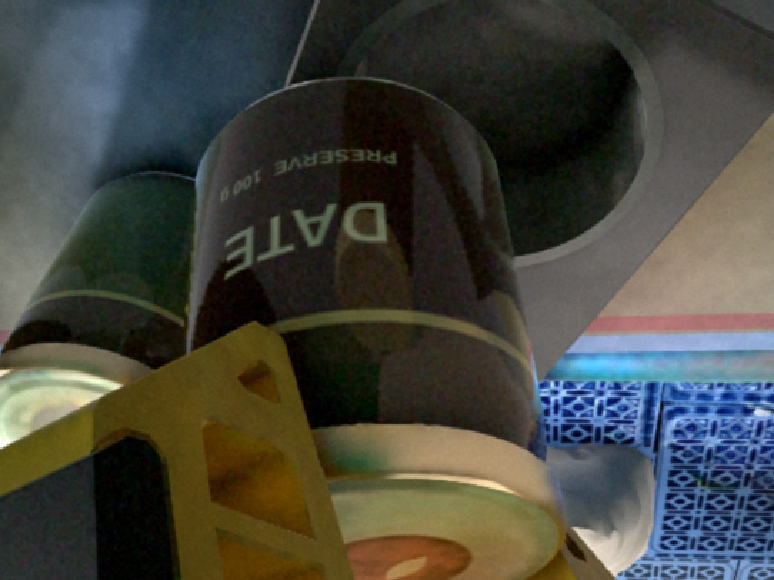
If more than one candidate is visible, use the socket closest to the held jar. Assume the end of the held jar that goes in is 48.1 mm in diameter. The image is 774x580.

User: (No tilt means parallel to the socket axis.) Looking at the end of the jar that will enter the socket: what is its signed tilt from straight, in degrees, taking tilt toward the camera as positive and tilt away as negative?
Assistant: 8°
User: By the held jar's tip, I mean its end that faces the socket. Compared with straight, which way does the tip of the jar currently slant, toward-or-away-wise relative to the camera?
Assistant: Toward the camera
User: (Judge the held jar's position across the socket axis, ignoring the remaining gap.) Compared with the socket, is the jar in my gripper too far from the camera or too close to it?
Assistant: It's too far from the camera.
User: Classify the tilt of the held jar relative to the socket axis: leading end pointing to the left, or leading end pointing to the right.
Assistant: left
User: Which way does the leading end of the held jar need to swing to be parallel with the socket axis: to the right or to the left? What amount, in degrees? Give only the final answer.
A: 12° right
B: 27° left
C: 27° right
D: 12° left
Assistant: A
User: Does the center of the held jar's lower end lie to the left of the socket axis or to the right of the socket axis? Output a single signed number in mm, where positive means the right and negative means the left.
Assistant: -21.9
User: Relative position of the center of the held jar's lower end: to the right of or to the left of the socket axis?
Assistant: left
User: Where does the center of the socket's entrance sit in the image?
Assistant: [491, 142]
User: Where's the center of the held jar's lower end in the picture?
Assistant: [348, 185]
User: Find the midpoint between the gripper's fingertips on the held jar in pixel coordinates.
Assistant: [375, 421]
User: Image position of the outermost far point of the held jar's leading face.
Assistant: [337, 273]
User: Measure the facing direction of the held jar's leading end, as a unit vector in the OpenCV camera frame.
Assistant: [-0.08, -0.82, 0.56]
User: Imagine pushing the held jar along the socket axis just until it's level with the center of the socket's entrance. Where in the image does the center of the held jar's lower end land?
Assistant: [359, 143]
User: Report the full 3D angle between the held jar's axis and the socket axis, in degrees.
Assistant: 14°
